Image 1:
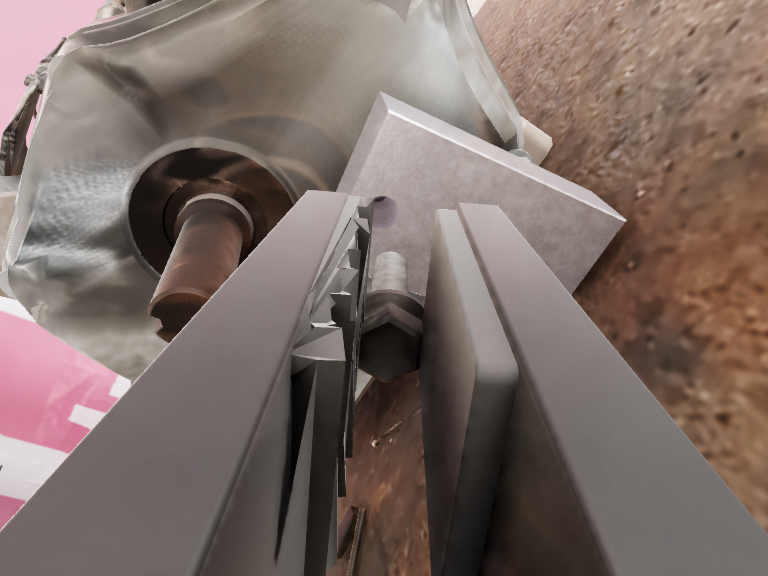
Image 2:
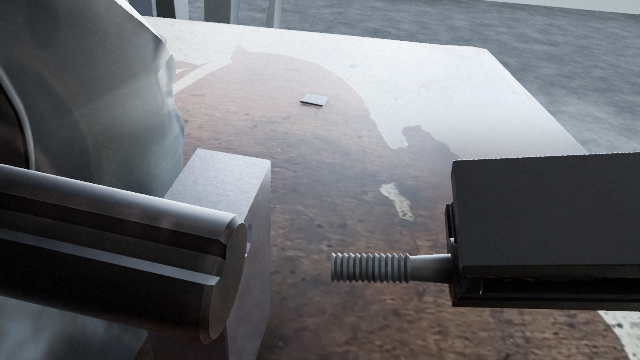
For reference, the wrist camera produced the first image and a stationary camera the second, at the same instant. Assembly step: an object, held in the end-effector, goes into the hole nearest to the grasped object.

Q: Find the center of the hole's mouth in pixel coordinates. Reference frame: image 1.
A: x=381, y=213
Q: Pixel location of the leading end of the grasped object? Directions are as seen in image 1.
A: x=390, y=267
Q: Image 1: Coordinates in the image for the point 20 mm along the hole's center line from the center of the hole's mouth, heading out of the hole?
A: x=389, y=247
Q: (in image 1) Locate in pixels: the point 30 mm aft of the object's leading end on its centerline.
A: x=387, y=330
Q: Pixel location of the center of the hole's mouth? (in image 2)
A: x=247, y=240
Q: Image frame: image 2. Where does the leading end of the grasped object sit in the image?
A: x=332, y=267
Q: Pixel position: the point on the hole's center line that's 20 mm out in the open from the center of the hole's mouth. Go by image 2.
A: x=319, y=254
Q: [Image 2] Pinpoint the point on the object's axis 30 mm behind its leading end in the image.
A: x=450, y=268
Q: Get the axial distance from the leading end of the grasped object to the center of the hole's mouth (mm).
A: 24.0 mm
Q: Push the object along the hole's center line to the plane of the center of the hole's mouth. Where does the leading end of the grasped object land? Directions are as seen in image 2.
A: x=244, y=251
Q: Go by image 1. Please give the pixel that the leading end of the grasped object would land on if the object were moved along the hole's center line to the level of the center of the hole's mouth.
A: x=380, y=223
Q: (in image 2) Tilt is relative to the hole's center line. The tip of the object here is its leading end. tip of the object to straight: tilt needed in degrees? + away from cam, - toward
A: -4.4°
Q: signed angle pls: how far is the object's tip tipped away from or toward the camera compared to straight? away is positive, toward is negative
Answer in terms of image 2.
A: +4.4°
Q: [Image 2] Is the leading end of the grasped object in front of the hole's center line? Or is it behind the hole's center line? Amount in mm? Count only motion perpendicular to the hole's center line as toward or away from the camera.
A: In front, 1.2 mm
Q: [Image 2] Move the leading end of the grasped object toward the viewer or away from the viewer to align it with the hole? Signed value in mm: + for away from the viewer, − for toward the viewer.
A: 1.2
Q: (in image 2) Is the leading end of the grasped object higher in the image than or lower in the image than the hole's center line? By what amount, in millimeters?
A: Lower, 2.8 mm
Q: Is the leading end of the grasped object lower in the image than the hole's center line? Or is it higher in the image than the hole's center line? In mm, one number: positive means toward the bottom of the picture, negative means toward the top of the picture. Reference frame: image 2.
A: 2.8
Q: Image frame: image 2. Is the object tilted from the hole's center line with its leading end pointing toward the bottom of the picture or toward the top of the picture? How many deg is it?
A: Down, 9.8°
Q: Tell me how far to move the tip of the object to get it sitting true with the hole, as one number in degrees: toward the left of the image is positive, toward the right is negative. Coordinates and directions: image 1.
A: 5.2°
